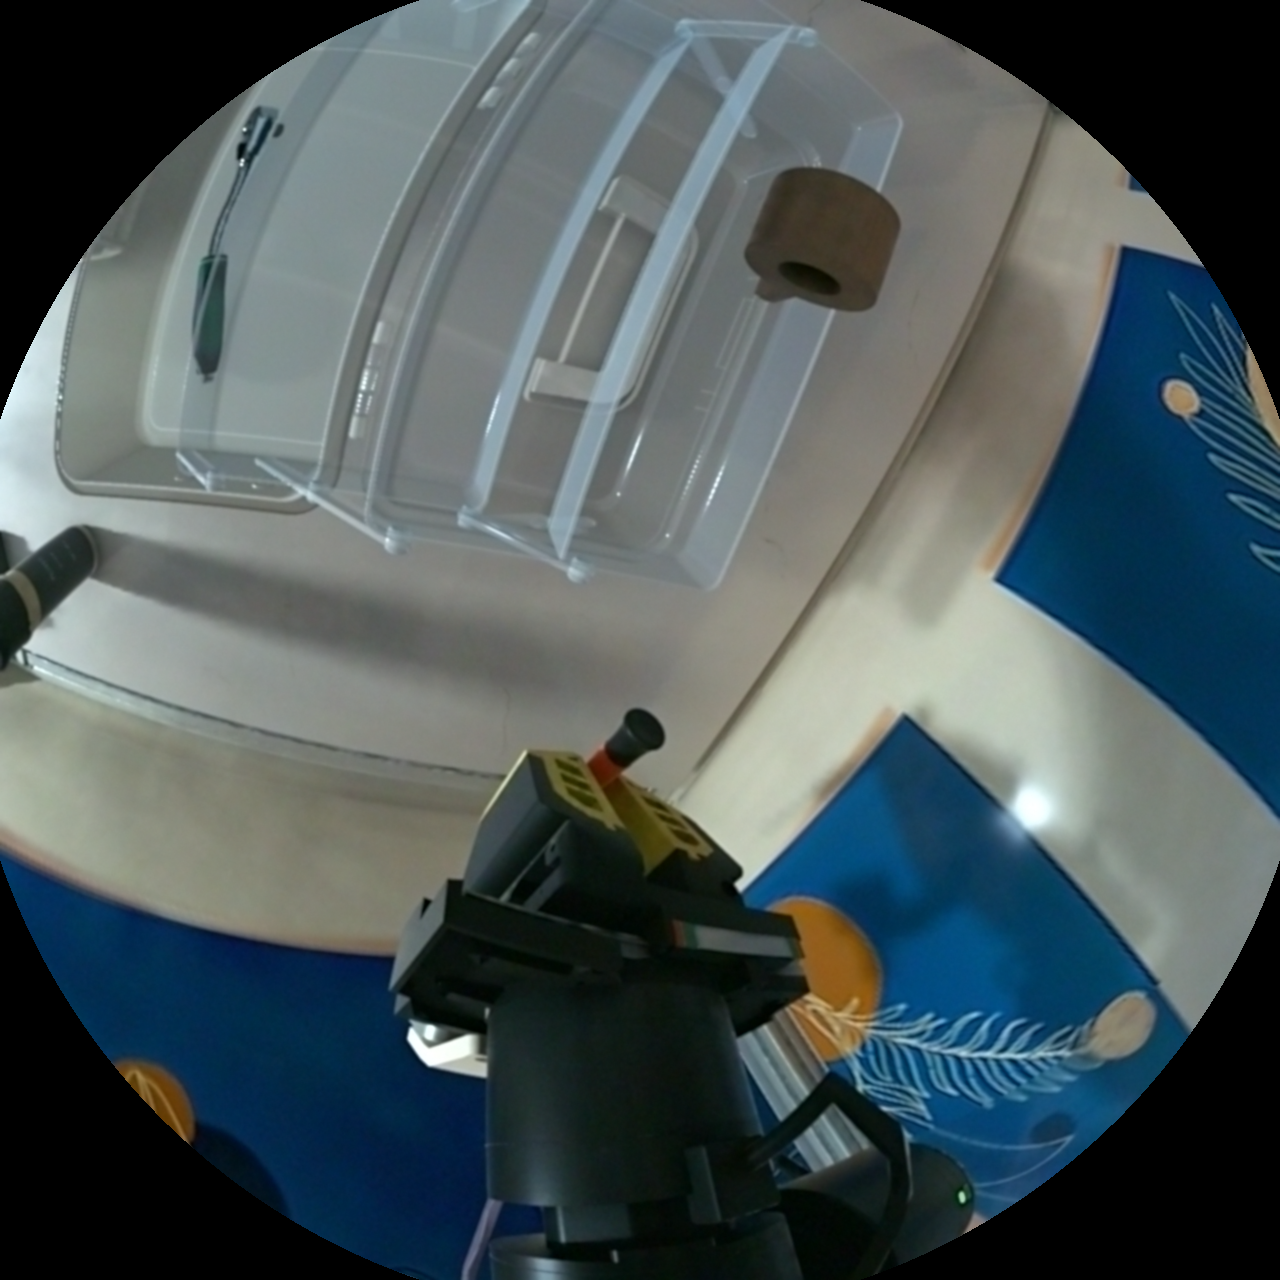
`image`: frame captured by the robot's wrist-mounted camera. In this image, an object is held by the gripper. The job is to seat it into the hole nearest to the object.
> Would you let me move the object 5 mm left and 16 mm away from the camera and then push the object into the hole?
Not yet. Swing the object's tail end 18 degrees right and 5 degrees towards the camera, pivoting on its leading end. Then make that move, and guide it straight in.
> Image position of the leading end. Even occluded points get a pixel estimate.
(647, 726)
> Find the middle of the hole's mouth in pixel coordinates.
(809, 278)
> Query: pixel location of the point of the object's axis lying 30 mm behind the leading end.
(599, 771)
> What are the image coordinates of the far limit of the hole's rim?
(806, 289)
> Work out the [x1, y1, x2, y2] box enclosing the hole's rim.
[777, 261, 841, 295]
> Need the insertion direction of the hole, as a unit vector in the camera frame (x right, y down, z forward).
[0.33, -0.85, -0.42]
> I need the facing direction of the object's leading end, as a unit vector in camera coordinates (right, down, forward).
[0.57, -0.65, -0.50]
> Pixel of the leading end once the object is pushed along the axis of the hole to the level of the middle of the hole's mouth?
(834, 266)
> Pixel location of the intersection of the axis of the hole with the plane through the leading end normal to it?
(642, 697)
